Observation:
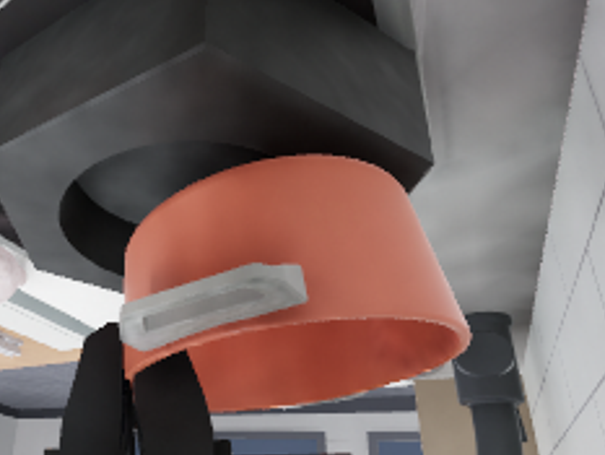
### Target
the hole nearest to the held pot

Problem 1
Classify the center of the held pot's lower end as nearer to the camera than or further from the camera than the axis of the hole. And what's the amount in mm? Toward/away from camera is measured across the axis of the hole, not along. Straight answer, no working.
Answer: Nearer, 5.1 mm
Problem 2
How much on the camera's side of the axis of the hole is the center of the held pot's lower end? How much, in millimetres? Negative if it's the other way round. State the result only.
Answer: 5.1
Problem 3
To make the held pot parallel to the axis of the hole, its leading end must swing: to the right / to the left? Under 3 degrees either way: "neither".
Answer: Right
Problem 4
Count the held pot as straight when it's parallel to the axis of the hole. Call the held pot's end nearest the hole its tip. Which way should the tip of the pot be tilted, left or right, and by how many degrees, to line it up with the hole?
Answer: Right, 9.0 degrees
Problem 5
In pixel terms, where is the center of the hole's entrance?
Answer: (184, 231)
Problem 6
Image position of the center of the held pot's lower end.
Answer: (253, 240)
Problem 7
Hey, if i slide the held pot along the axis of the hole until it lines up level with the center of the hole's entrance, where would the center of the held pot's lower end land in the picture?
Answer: (253, 221)
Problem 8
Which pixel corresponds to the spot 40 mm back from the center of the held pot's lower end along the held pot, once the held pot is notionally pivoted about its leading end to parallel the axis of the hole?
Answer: (255, 367)
